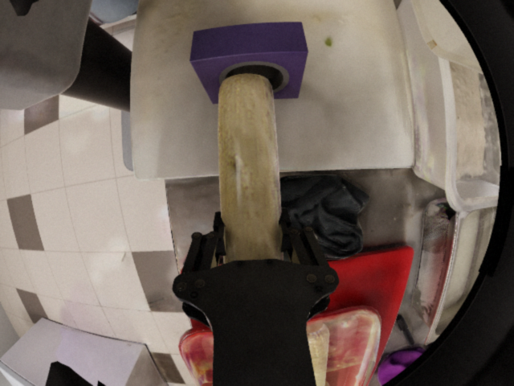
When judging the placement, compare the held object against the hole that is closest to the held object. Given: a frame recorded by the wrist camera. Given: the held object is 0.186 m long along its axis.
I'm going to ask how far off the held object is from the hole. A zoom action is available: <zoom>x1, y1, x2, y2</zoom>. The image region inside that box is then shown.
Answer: <zoom>60, 10, 330, 280</zoom>
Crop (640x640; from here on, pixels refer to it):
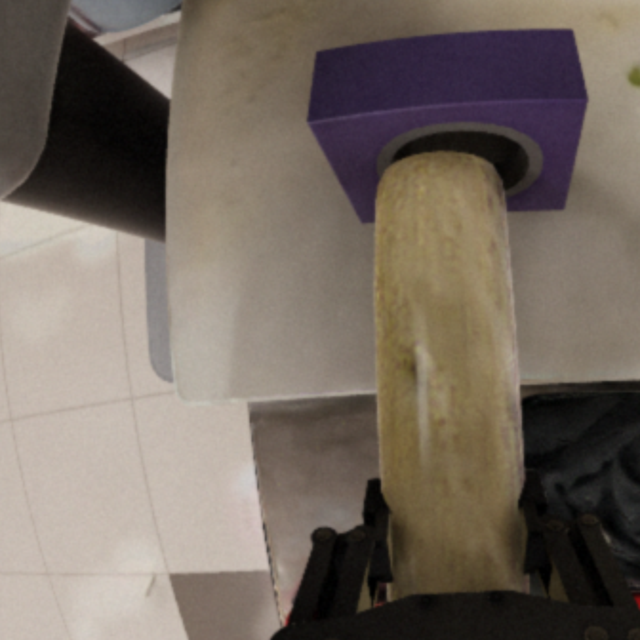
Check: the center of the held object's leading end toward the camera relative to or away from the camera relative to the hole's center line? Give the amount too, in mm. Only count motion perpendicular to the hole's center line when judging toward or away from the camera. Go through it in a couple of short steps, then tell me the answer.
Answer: Leading end at (439, 173), hole at (460, 167)
Gap along the axis ≈ 0.3 mm
Pushed straight in, it lands at (439, 172)
Its miss has a component of 3.7 px away from the camera
Scale that way ≈ 1.46 px/mm
Offset = 3.7 / 1.46 = 2.5 mm
So: Away, 2.5 mm
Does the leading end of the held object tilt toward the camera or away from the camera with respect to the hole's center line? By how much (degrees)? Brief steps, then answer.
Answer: If it were straight, the held object would be seen about 57° from end-on
It's seen about 57° from end-on
Its back end leans 57 - 57 = 0°
So: 0°
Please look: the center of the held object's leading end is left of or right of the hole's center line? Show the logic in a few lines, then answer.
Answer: Leading end at (439, 173), hole at (460, 167)
Gap along the axis ≈ 0.3 mm
Pushed straight in, it lands at (439, 172)
Its miss has a component of 20.4 px left
Scale that way ≈ 2.76 px/mm
Offset = 20.4 / 2.76 = 7.4 mm
So: Left
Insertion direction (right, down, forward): [-0.04, -0.99, 0.09]
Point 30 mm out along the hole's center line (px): (463, 239)
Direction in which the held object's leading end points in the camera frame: [-0.05, -0.99, 0.09]
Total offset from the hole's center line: 7.8 mm
